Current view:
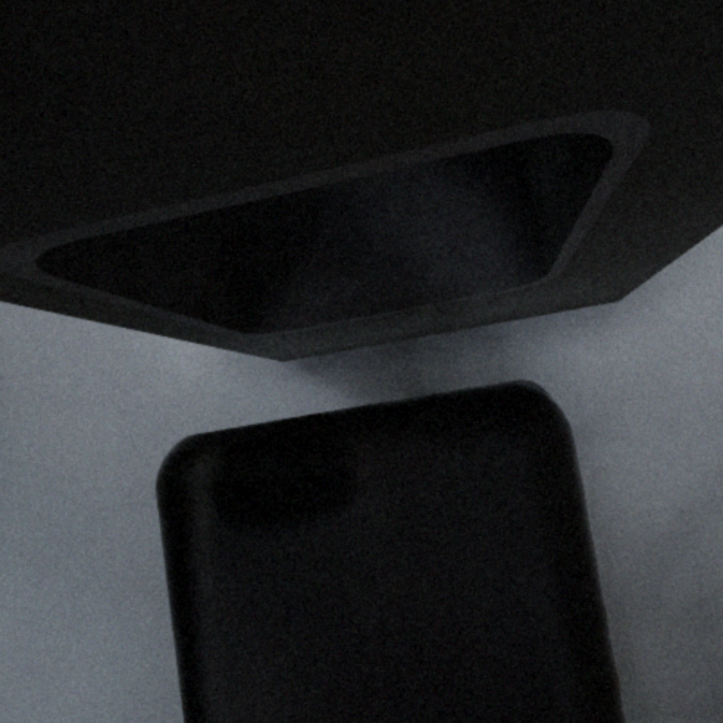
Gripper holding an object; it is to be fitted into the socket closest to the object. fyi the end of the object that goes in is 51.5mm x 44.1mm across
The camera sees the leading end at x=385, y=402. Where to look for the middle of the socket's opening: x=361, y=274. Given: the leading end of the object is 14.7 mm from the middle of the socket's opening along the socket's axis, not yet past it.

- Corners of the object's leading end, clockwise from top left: x=146, y=442, x=311, y=414, x=538, y=376, x=544, y=376
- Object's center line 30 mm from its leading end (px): x=423, y=630
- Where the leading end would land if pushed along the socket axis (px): x=368, y=296
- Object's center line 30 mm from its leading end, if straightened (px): x=423, y=632
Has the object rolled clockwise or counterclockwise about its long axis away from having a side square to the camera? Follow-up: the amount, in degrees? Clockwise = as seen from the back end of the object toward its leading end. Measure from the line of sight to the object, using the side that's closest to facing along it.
Counterclockwise, 14 degrees
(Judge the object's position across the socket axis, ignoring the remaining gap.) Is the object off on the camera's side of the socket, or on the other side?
the other side
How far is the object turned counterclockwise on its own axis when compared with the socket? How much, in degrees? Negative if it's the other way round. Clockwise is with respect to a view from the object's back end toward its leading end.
5
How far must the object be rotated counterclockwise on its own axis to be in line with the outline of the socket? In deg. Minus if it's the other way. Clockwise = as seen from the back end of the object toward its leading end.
-5
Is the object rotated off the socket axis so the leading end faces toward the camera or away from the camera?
Toward
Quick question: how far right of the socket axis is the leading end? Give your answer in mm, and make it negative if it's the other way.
0.5
